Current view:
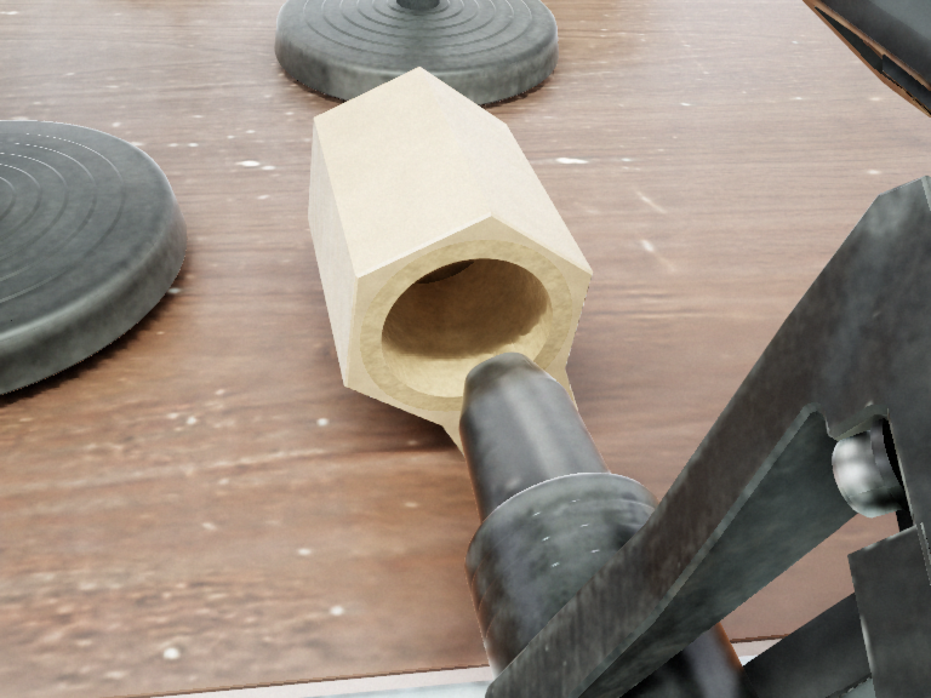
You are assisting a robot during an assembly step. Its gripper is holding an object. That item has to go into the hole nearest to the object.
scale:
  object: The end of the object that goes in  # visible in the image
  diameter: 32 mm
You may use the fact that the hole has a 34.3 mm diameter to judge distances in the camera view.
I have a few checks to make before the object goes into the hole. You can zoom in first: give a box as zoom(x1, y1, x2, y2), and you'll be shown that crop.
zoom(200, 170, 670, 640)
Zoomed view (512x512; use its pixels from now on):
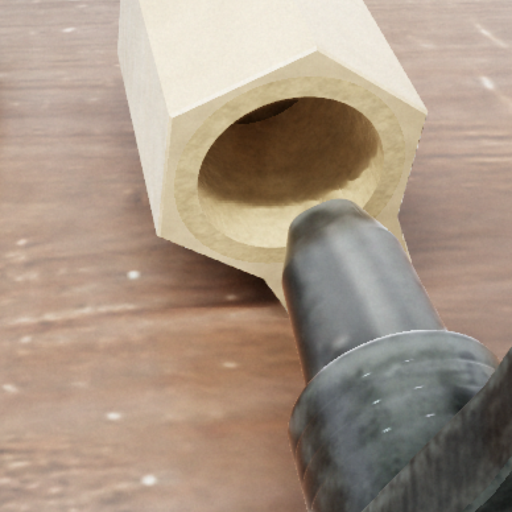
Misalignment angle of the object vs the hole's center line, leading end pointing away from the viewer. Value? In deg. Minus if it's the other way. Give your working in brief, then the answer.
If it were straight, the object would be seen about 46° from end-on
It's seen about 46° from end-on
Its back end leans 46 - 46 = 0°
Answer: 0
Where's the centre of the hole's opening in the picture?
(292, 176)
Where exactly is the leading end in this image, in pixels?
(330, 234)
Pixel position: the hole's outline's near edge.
(263, 105)
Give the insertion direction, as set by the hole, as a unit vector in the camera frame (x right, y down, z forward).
[-0.24, -0.64, 0.73]
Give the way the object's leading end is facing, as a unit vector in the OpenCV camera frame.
[-0.23, -0.65, 0.73]
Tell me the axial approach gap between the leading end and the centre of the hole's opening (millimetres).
16.2 mm
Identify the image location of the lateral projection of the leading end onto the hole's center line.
(315, 236)
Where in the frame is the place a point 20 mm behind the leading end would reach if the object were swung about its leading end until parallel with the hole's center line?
(365, 320)
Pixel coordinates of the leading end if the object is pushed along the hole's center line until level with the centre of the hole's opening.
(306, 174)
